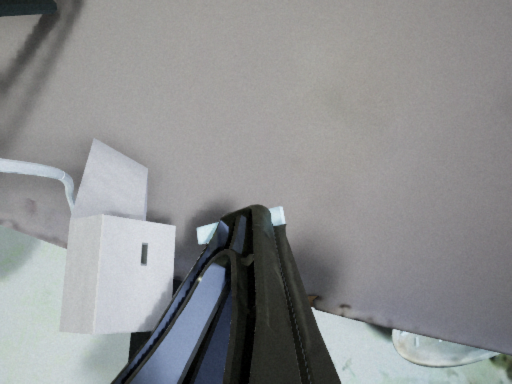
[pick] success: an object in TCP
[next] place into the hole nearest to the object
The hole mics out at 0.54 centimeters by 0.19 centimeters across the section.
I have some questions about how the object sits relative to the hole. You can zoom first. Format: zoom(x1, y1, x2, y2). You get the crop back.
zoom(130, 190, 240, 300)
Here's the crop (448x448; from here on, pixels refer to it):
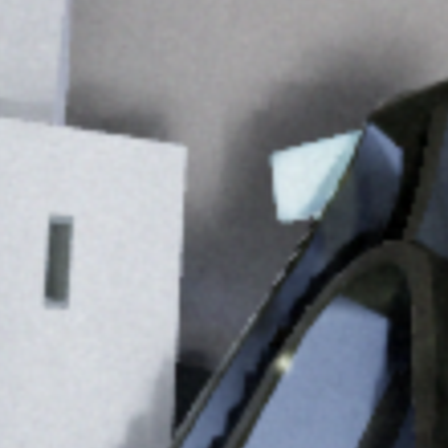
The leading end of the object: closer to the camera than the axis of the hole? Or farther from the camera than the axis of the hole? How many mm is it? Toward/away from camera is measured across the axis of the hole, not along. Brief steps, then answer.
Leading end at [279, 187], hole at [58, 261]
Gap along the axis ≈ 14.0 mm
Pushed straight in, it lands at [147, 202]
Its miss has a component of 93.2 px farther from the camera
Scale that way ≈ 11.04 px/mm
Offset = 93.2 / 11.04 = 8.4 mm
Answer: 8.4 mm farther
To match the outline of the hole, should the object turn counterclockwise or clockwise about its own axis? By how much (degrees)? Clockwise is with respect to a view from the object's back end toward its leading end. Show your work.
Across its leading end, its midline runs from [277, 154] to [282, 221]
Matched to the hole, that would run from [279, 154] to [280, 221]
So it's rolled about 4° counterclockwise
Answer: 4° clockwise
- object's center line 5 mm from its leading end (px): [326, 175]
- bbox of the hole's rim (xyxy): [45, 221, 71, 300]
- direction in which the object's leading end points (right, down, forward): [-0.72, 0.23, 0.66]
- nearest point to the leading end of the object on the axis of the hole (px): [191, 250]
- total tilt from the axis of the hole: 7°
